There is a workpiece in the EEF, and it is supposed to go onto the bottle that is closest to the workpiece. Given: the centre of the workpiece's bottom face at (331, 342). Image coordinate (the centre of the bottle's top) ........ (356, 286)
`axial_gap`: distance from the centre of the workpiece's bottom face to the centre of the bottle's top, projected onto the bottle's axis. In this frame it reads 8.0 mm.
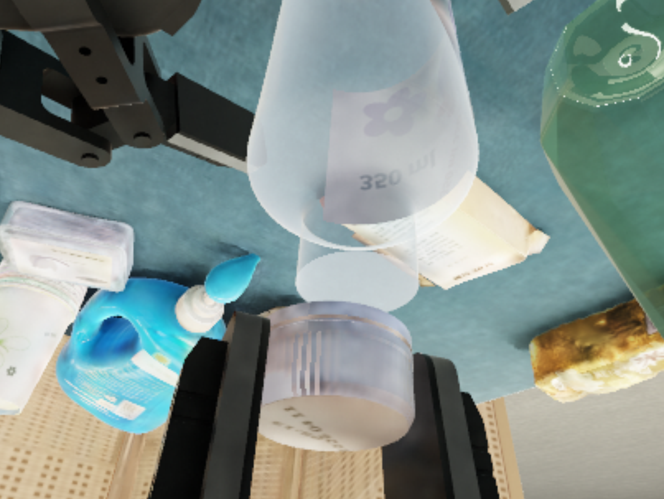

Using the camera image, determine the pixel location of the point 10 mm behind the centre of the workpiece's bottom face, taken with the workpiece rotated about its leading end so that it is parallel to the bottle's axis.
(330, 389)
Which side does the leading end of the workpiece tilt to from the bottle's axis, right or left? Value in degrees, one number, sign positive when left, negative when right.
1.2
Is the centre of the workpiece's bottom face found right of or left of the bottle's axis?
Left
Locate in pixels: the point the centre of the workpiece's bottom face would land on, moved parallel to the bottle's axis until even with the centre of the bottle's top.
(332, 309)
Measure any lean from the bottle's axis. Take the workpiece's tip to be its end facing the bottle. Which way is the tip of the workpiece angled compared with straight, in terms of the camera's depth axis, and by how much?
Away from the camera, 2.9°
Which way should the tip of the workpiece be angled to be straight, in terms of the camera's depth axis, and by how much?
Toward the camera, 2.9°
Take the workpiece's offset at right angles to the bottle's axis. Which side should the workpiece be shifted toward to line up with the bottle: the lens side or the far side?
the lens side
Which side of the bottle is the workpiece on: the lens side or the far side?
the far side
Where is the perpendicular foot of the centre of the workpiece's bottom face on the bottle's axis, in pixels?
(356, 321)
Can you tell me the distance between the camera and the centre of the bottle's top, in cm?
9.9 cm
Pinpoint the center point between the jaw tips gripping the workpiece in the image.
(330, 382)
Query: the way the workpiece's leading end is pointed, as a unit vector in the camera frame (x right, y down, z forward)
[0.06, -0.75, 0.66]
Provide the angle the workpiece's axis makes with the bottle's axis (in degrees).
3.1
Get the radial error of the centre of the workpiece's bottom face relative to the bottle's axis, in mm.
11.1
